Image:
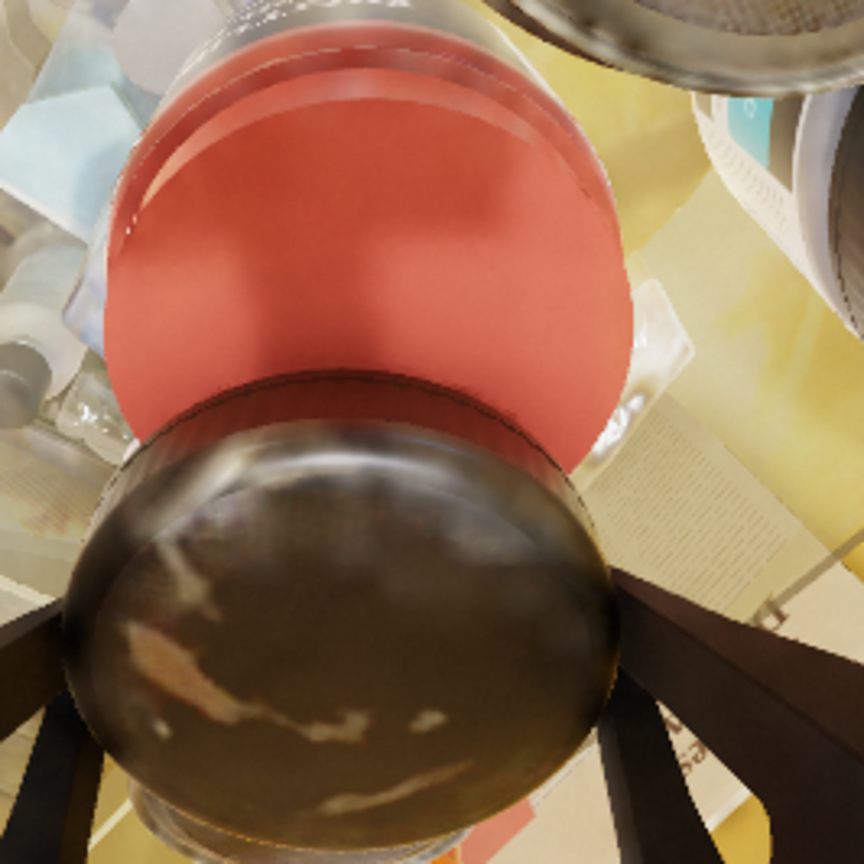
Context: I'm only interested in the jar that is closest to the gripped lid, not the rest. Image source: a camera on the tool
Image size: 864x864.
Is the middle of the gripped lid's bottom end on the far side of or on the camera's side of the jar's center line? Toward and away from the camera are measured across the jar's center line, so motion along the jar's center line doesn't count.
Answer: Far side

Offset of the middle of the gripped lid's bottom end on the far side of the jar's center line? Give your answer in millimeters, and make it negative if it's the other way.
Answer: 34

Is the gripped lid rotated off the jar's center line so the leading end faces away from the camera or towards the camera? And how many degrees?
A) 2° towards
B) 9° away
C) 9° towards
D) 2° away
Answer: B

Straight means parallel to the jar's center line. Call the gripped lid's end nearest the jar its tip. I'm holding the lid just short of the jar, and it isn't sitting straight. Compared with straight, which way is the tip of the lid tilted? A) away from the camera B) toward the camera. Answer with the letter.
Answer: A

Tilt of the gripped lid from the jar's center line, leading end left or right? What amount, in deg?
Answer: 0°

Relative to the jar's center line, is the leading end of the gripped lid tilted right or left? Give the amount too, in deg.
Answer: 0°

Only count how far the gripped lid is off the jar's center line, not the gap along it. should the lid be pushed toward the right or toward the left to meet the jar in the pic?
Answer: toward the right

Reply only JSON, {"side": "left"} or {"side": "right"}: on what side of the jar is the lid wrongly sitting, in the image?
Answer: {"side": "left"}

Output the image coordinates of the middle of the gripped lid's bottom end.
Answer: (340,613)

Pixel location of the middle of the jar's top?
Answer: (370,358)

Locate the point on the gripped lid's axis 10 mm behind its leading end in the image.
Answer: (340,664)

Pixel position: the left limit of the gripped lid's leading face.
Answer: (85,617)

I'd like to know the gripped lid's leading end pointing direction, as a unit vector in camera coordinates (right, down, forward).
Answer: [0.05, -0.62, 0.78]

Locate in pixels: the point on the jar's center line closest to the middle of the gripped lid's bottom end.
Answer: (373,398)

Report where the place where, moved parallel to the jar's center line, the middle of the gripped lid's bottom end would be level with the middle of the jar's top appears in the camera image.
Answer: (340,569)
